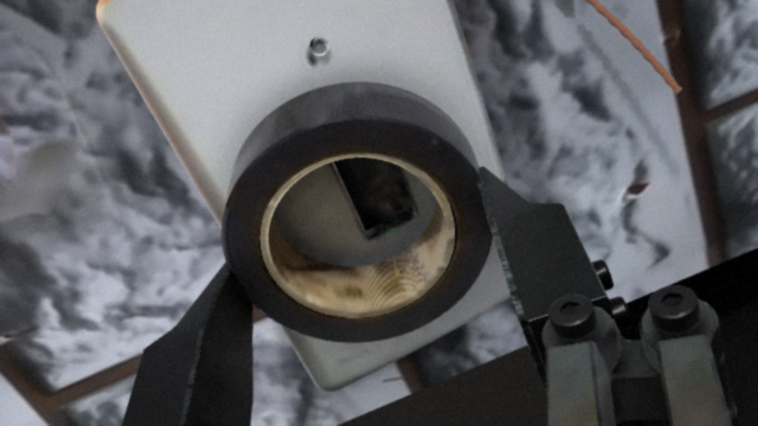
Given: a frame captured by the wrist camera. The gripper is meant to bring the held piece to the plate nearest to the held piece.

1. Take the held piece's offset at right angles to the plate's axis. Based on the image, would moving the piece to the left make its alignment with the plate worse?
Yes
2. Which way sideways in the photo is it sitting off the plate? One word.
left
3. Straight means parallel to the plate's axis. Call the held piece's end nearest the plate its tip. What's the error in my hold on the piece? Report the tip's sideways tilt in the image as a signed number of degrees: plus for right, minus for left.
7°
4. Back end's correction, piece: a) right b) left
a
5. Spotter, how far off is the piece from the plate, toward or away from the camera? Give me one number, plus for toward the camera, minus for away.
-4 mm
